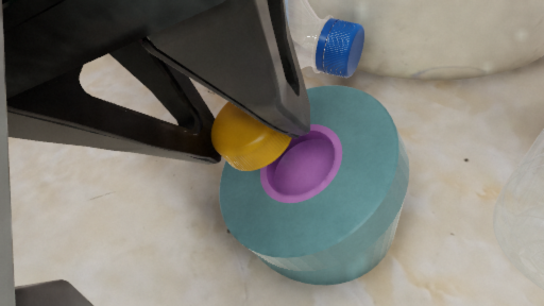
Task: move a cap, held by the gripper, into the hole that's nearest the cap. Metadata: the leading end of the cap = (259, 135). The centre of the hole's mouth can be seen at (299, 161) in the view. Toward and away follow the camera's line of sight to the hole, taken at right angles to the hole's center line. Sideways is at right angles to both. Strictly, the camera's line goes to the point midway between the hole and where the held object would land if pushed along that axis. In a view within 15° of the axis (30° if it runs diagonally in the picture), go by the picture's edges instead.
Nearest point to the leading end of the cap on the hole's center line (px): (270, 128)
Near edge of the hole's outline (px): (319, 184)
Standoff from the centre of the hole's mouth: 24.5 mm
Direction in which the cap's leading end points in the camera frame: [0.49, 0.51, 0.71]
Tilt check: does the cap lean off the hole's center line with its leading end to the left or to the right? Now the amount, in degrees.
0 degrees
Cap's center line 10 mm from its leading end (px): (244, 120)
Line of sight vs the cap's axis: 48 degrees
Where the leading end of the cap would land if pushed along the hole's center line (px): (289, 168)
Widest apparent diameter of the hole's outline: 76 px
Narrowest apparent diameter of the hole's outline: 57 px
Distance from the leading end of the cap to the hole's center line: 4.9 mm
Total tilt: 0 degrees
